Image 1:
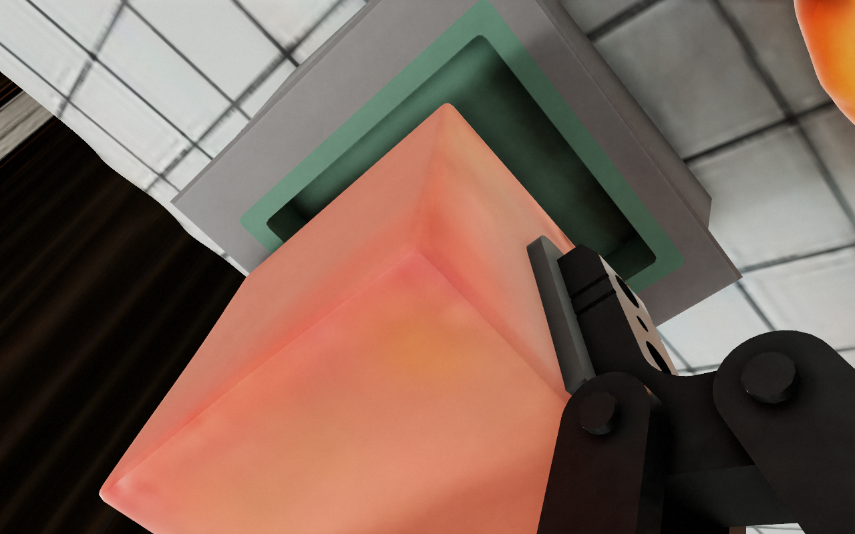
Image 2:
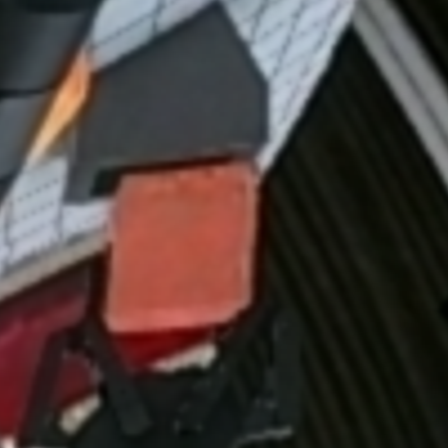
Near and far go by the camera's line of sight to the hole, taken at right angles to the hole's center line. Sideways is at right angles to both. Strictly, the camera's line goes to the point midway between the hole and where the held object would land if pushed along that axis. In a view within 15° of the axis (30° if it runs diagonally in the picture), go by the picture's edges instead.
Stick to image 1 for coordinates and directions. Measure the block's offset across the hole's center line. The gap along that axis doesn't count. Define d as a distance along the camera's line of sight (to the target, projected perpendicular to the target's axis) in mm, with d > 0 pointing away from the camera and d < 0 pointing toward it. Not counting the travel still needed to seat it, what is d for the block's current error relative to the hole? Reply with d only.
12.3
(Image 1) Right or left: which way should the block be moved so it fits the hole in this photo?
right
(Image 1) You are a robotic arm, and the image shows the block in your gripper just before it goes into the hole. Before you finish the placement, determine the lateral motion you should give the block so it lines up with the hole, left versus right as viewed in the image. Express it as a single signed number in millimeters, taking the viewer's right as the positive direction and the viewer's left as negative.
+4.8 mm
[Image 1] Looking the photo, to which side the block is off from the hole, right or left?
Left
